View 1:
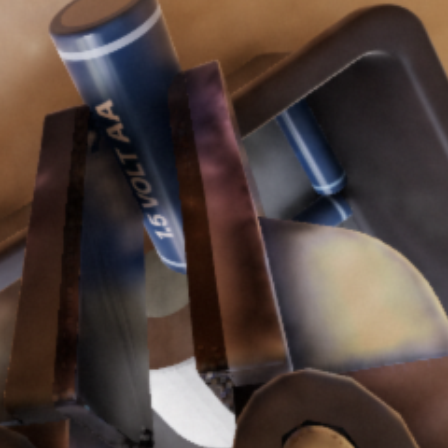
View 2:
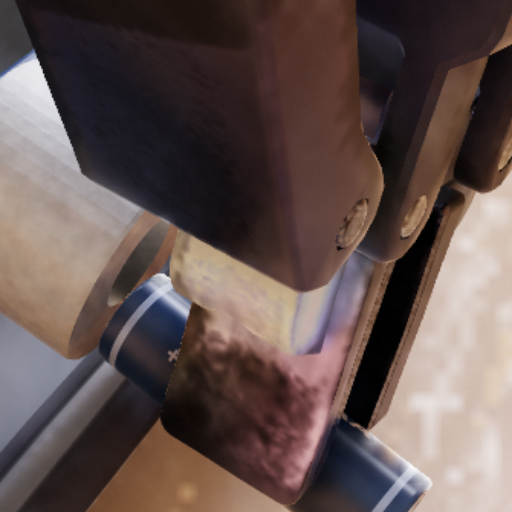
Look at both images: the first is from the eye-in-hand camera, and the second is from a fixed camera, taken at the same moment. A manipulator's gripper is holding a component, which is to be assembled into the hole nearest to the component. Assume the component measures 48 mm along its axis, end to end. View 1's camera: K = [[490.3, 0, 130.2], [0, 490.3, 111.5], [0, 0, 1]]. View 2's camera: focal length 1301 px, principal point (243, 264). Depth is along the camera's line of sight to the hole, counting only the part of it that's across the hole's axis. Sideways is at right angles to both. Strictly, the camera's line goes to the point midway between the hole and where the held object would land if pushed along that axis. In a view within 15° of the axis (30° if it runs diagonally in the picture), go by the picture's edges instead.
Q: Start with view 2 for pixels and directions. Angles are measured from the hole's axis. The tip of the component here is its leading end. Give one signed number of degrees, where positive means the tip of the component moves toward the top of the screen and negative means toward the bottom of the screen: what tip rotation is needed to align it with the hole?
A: -4
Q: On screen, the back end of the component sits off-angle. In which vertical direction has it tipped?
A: Down
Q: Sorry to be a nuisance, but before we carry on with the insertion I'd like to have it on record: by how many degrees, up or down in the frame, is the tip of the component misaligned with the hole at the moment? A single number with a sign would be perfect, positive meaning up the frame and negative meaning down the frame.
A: +4°
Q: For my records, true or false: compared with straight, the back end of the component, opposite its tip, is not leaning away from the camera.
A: True
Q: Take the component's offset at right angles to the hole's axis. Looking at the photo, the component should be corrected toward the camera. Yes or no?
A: No
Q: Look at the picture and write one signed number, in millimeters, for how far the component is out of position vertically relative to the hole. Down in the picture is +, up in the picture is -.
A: +7 mm
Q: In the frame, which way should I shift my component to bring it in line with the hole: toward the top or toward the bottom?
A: top
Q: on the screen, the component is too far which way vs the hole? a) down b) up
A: a
